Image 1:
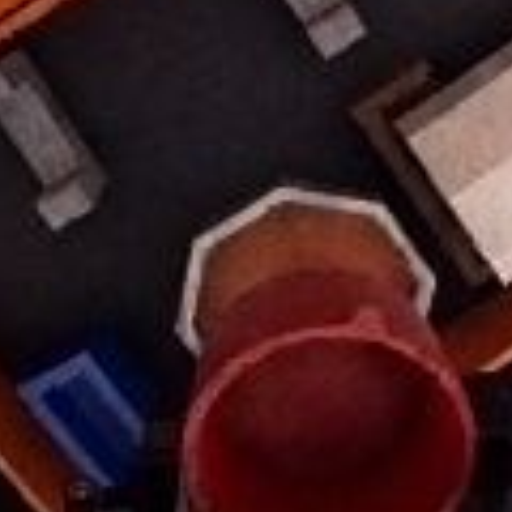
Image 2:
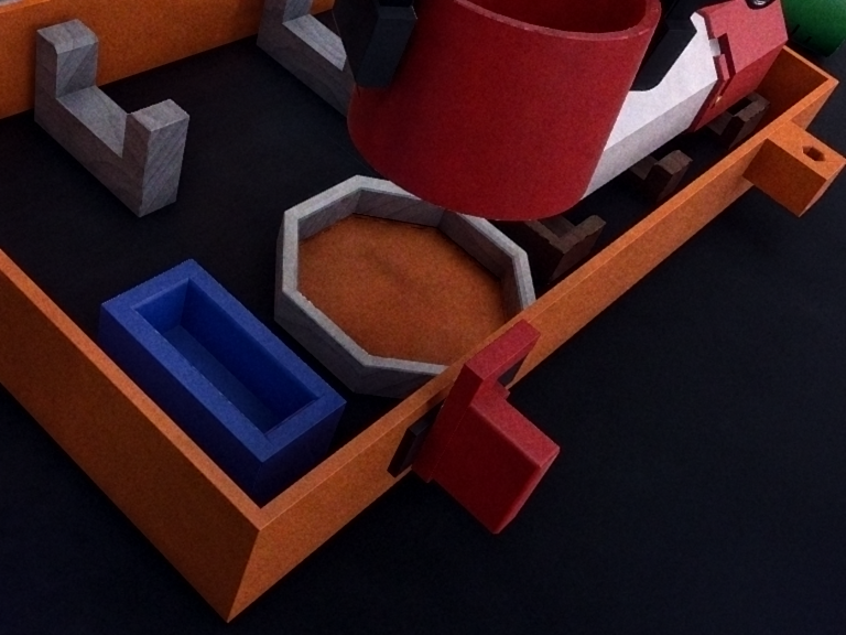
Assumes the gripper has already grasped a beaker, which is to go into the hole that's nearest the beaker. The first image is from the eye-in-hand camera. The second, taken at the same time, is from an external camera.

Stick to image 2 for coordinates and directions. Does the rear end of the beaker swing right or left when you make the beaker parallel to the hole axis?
Right
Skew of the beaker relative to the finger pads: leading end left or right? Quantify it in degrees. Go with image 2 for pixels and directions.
Right, 0.3°
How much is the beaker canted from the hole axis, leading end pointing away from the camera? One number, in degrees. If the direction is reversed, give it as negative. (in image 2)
-4.0
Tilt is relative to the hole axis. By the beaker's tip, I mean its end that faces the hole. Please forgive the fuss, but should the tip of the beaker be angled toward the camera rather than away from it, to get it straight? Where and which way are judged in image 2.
No
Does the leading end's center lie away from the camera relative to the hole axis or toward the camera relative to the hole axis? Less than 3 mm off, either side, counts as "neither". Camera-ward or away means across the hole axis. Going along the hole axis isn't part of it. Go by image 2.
neither
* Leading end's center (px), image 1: [320, 379]
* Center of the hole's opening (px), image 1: [306, 308]
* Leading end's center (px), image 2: [469, 143]
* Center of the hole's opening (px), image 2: [413, 269]
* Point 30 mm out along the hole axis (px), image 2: [450, 181]
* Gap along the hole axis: 41.7 mm
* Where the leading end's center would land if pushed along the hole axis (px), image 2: [416, 271]
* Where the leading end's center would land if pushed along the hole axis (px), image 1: [308, 310]
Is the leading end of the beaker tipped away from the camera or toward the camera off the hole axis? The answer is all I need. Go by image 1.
Away
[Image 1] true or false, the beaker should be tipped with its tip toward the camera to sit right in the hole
true
